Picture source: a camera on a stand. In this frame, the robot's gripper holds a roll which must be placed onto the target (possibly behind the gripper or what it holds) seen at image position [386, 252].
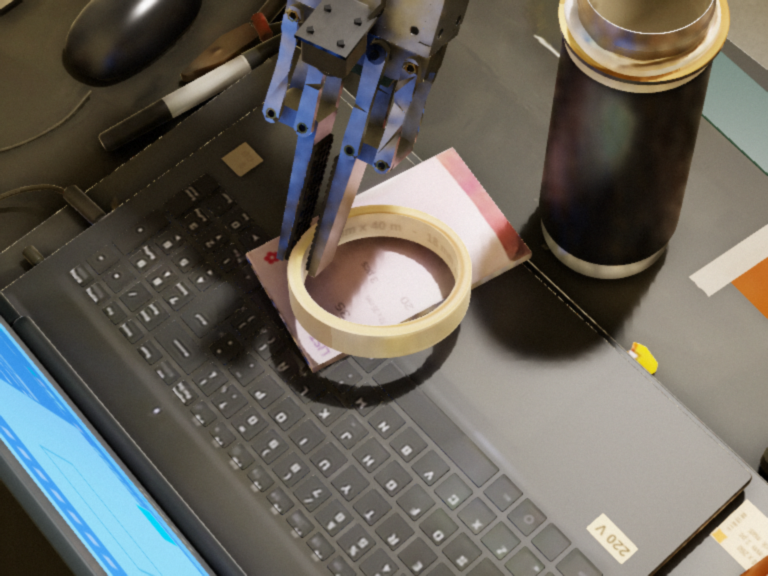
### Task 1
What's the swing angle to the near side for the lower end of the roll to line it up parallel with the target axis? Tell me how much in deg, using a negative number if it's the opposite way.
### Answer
-10

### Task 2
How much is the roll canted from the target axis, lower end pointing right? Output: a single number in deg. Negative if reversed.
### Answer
-4

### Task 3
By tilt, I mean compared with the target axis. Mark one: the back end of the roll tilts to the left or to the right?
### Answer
right

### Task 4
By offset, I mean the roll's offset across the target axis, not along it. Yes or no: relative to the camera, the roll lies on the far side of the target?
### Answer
No

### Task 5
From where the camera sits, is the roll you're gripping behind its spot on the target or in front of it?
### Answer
In front

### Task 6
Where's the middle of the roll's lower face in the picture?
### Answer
(379, 290)

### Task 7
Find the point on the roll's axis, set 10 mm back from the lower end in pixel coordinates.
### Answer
(379, 278)

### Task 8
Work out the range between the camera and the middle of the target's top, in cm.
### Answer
74.8 cm

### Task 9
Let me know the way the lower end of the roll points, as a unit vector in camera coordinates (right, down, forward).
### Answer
[0.01, 0.63, 0.78]

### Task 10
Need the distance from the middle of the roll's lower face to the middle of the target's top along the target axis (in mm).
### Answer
12.7

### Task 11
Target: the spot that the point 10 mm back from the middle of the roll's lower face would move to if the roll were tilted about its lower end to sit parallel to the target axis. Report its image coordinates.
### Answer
(378, 281)

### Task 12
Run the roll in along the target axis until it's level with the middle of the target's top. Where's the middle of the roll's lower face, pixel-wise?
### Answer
(381, 301)

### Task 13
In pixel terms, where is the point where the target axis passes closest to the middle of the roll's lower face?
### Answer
(385, 241)
